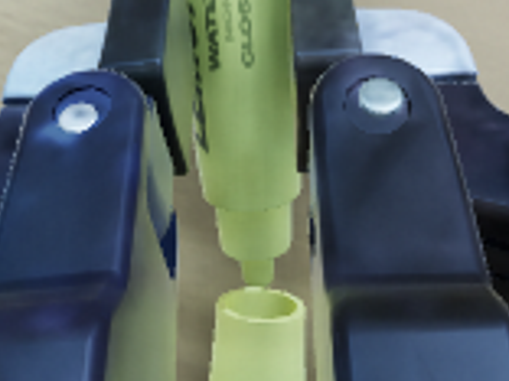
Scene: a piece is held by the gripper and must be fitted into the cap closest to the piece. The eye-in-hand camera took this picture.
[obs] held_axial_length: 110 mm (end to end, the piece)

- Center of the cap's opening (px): (260, 303)
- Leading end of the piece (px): (259, 288)
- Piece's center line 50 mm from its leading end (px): (237, 5)
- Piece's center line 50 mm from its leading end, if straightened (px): (271, 2)
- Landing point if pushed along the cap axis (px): (258, 310)
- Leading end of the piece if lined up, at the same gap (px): (261, 283)
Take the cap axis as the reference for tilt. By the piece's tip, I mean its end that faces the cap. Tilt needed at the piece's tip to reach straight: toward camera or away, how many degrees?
Toward, 13°
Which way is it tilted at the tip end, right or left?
right
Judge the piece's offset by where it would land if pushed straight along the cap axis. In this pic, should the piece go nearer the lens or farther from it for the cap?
Farther
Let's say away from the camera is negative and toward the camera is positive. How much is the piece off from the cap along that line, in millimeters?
+2.9 mm
